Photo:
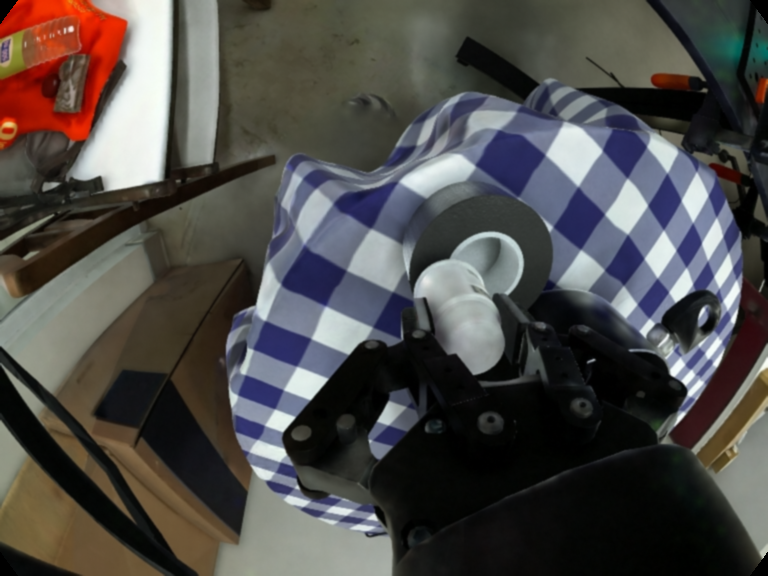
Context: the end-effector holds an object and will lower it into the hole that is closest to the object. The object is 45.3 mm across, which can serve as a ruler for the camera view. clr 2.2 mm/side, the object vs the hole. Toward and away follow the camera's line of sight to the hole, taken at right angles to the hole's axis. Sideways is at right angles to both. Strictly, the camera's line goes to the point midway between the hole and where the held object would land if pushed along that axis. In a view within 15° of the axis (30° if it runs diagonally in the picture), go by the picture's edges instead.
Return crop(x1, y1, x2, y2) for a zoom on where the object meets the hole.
crop(300, 210, 560, 470)
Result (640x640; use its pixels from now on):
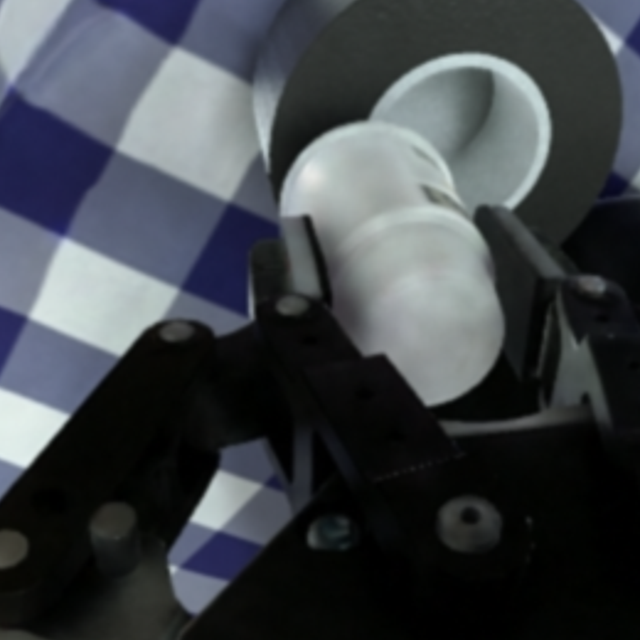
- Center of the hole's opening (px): (457, 150)
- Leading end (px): (367, 205)
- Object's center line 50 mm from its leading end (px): (408, 295)
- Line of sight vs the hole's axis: 33°
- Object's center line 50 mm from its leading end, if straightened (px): (417, 330)
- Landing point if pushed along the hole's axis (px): (354, 175)
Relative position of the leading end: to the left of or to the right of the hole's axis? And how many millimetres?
Left, 28.5 mm
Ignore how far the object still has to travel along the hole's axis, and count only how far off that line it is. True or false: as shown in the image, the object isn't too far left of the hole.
False
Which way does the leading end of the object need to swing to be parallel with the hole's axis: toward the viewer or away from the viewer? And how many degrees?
Toward, 10°
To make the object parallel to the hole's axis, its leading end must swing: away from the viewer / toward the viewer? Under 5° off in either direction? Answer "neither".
Toward
